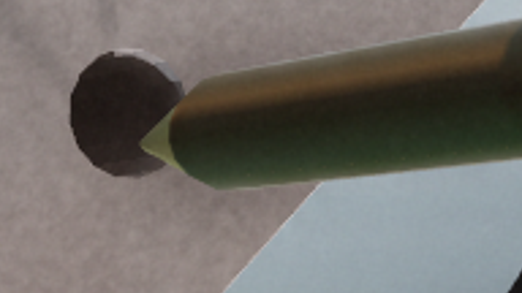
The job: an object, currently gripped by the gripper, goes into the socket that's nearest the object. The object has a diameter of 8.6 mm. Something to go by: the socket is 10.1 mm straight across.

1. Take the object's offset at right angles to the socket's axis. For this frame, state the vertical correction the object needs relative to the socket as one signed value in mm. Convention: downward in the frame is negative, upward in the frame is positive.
+2.6 mm
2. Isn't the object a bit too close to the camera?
Yes
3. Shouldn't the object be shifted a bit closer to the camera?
No
